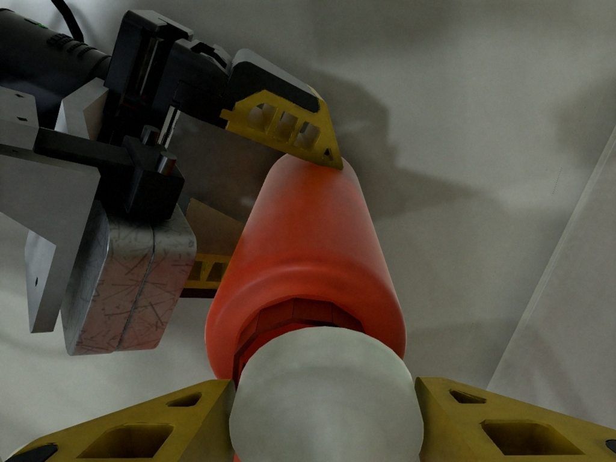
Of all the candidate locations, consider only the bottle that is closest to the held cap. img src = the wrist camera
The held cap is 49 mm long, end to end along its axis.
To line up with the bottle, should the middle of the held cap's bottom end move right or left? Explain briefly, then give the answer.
Leading end at (325, 395), bottle at (303, 380)
Gap along the axis ≈ 3.3 mm
Pushed straight on, it lands at (325, 385)
Its miss has a component of 21.9 px right
Scale that way ≈ 4.21 px/mm
Offset = 21.9 / 4.21 = 5.2 mm
Answer: left
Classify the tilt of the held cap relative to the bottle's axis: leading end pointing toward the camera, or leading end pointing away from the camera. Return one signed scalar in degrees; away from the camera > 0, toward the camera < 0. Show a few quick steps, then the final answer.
Leading end at (325, 395)
10 mm back along its center line: (325, 431)
If it were straight, that would be at (326, 431)
The difference has a component of 0.4 px away from the camera
At about 3.54 px/mm, that's 0.4 / 3.54 = 0.1 mm
Its back end leans asin(0.1 / 10) = 1° that way, so its leading end points toward the camera
Answer: -1
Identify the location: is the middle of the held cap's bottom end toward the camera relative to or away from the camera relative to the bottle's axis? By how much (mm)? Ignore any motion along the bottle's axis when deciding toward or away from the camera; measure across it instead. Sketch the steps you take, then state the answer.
Leading end at (325, 395), bottle at (303, 380)
Gap along the axis ≈ 3.3 mm
Pushed straight on, it lands at (325, 385)
Its miss has a component of 4.9 px away from the camera
Scale that way ≈ 3.3 px/mm
Offset = 4.9 / 3.3 = 1.5 mm
Answer: away, 1.5 mm
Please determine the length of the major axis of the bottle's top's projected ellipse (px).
144 px
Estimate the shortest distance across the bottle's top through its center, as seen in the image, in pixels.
113 px
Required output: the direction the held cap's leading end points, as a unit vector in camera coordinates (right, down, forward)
[0.05, -0.39, 0.92]
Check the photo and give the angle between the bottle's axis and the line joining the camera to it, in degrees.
42°
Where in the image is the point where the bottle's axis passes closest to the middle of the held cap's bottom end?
(303, 390)
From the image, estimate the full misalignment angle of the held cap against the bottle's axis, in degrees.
2°
